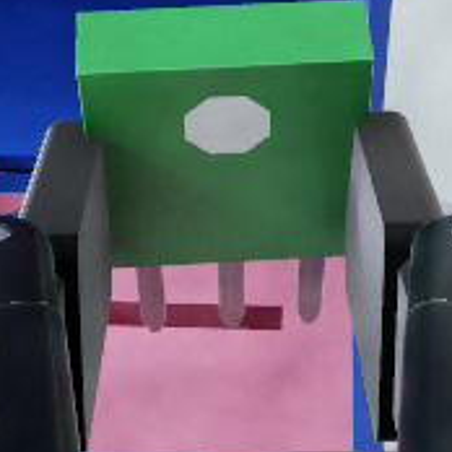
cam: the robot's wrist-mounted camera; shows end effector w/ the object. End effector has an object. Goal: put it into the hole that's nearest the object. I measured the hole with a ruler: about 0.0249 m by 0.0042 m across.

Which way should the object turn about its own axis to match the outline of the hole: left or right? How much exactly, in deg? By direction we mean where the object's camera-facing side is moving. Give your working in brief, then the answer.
Across its leading end, its midline runs from (149, 329) to (314, 320)
Matched to the hole, that would run from (149, 322) to (315, 326)
So it's rolled about 6° right
=> 6° left
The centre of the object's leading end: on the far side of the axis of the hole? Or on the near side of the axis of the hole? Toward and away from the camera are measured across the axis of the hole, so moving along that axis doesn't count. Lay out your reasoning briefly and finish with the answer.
Leading end at (232, 324), hole at (192, 315)
Gap along the axis ≈ 8.0 mm
Pushed straight in, it lands at (232, 357)
Its miss has a component of 43.2 px to the near side
Scale that way ≈ 6.22 px/mm
Offset = 43.2 / 6.22 = 6.9 mm
=> Near side
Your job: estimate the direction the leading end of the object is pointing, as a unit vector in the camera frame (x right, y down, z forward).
[0.00, 0.62, 0.78]
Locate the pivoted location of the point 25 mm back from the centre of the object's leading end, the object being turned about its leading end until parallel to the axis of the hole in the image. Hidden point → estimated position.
(229, 208)
